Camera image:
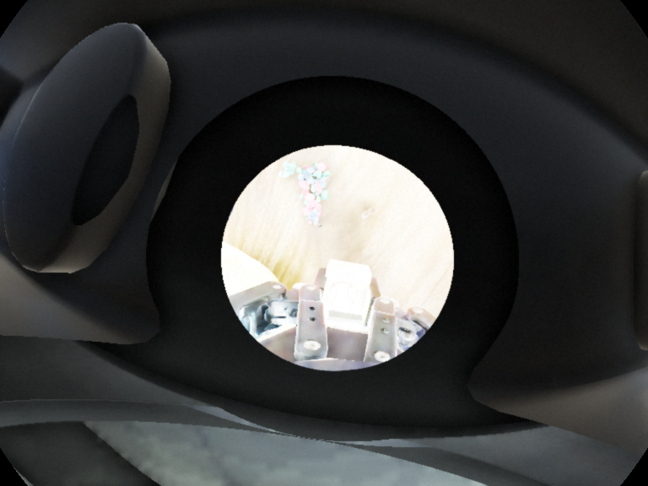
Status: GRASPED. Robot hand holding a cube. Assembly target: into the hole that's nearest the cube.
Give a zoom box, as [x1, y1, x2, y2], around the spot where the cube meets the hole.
[260, 240, 380, 360]
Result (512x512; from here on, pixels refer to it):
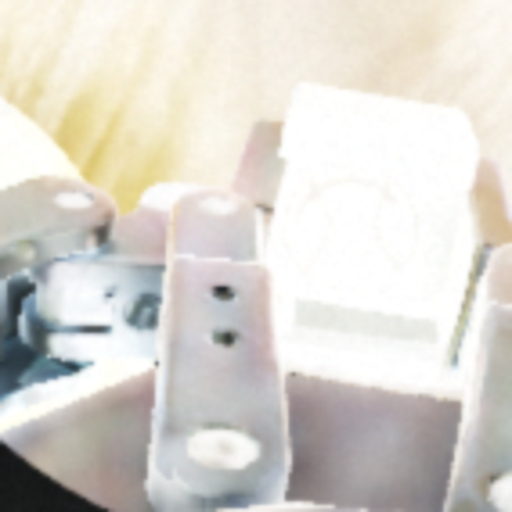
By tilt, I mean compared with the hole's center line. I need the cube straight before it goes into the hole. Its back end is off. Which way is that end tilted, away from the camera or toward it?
Away from the camera.
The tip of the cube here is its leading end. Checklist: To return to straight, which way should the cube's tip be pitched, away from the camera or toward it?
The tip should be pitched 4° away from the camera.
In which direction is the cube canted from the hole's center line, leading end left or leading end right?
left
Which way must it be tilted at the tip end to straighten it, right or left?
right
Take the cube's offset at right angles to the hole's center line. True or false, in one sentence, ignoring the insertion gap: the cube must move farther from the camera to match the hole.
True, it must move farther from the camera.
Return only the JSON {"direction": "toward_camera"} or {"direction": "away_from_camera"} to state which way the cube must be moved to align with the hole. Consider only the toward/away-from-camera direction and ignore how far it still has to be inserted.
{"direction": "away_from_camera"}
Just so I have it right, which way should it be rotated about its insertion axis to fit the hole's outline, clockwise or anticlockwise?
Clockwise
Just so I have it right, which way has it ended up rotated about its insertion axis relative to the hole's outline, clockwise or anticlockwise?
Anticlockwise
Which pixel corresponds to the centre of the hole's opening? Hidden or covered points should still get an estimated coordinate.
[374, 305]
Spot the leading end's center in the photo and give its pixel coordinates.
[350, 277]
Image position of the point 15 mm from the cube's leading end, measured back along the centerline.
[366, 196]
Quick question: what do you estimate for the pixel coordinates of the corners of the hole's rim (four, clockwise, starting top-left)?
[298, 259], [467, 280], [464, 356], [268, 332]
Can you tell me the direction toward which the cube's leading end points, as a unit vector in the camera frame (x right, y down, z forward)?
[-0.16, 0.98, 0.12]
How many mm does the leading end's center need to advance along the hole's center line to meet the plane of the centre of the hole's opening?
7.8 mm
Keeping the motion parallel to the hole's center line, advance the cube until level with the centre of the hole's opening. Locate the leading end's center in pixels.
[346, 318]
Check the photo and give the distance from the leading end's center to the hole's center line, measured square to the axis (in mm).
8.2
